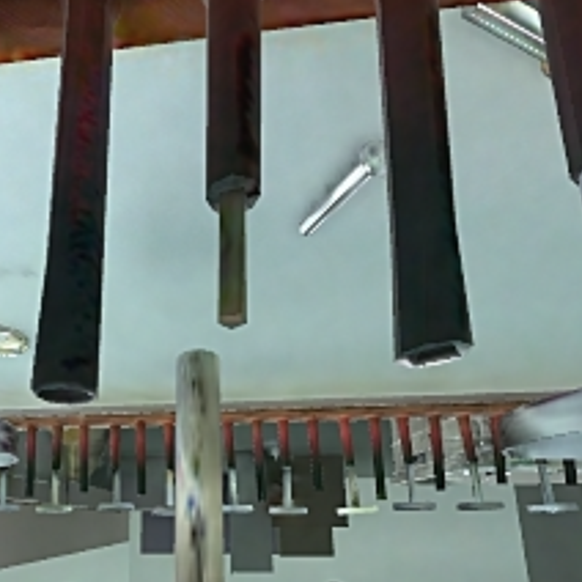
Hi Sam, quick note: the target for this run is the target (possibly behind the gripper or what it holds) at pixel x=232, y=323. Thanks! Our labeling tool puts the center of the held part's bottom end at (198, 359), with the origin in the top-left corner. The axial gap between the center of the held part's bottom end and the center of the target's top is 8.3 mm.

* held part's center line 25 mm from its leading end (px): (198, 443)
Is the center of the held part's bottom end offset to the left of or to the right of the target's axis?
left
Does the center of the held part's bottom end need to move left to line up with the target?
no
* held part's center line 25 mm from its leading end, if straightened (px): (199, 445)
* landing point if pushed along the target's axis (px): (197, 332)
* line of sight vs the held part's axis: 63°
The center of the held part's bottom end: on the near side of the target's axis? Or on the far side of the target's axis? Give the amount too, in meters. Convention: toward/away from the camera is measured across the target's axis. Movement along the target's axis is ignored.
far side, 0.0051 m
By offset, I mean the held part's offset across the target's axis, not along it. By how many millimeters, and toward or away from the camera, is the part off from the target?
5.1 mm away from the camera.
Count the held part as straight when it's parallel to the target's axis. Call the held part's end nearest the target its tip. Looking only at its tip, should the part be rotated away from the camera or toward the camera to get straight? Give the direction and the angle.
Toward the camera, 5°
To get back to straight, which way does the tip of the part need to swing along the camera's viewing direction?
Toward the camera
